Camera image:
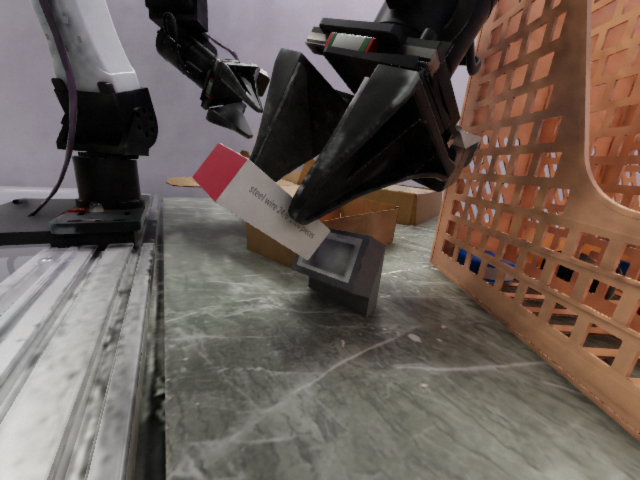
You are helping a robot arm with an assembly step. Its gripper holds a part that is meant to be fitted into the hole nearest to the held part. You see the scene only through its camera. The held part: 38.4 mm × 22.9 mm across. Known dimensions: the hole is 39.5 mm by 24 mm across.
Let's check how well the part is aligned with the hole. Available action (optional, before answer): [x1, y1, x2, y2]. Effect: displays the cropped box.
[140, 70, 400, 330]
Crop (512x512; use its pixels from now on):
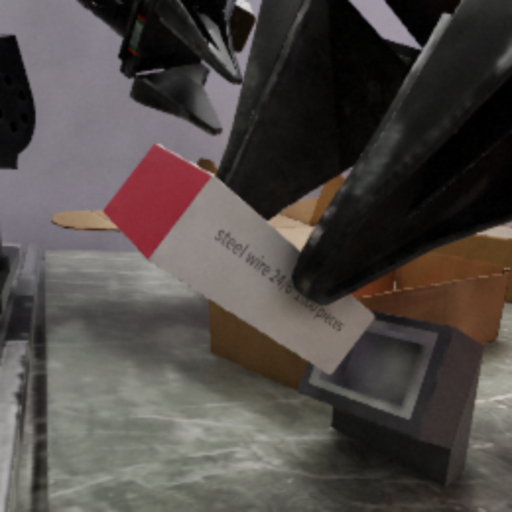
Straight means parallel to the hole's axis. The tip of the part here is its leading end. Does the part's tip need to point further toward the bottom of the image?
No
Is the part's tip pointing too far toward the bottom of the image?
Yes
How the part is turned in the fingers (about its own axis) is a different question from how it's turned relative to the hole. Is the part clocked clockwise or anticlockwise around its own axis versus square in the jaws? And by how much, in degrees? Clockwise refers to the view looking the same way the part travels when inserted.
1° anticlockwise
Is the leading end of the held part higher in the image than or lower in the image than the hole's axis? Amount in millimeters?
5 mm higher
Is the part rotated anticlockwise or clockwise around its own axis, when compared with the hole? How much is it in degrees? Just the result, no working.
17° clockwise
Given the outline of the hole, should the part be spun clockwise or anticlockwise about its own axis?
Anticlockwise
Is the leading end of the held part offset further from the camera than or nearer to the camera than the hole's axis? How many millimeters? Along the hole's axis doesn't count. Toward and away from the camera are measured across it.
9 mm further
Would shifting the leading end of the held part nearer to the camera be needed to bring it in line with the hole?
Yes
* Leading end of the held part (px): (320, 320)
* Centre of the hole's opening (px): (368, 360)
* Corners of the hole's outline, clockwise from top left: (339, 319), (425, 338), (401, 408), (318, 379)
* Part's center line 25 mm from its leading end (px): (270, 283)
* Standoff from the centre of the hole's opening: 21 mm
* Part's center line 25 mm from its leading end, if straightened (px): (265, 293)
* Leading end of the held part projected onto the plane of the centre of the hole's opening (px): (357, 338)
